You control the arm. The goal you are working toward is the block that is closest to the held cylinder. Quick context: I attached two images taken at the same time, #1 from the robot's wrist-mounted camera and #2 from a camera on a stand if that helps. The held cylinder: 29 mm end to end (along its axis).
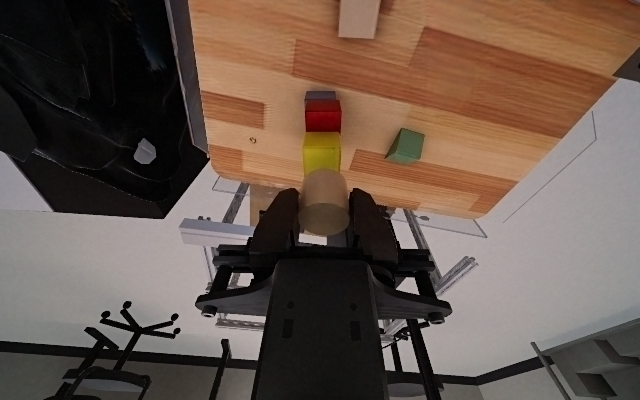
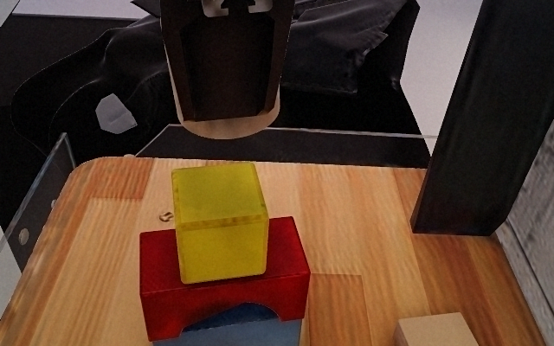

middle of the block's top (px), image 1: (321, 164)
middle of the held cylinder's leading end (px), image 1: (324, 186)
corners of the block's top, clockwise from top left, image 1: (301, 147), (341, 147), (339, 180), (304, 180)
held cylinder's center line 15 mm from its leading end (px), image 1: (324, 202)
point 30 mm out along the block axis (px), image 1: (321, 188)
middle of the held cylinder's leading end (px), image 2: (229, 110)
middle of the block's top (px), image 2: (218, 190)
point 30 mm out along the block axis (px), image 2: (214, 113)
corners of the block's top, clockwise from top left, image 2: (170, 167), (253, 158), (269, 215), (176, 226)
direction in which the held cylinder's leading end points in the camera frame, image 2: [0.03, 0.76, 0.65]
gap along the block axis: 32.2 mm
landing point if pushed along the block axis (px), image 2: (230, 193)
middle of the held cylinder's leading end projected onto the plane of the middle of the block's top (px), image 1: (324, 160)
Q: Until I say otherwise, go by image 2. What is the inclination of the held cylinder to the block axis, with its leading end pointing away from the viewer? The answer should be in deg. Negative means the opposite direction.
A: 0
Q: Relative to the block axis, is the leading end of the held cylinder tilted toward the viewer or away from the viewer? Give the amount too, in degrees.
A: 0 deg
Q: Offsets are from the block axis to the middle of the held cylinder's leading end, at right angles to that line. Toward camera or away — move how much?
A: 1.8 mm away from the camera.
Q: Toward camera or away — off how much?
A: 1.8 mm toward the camera.
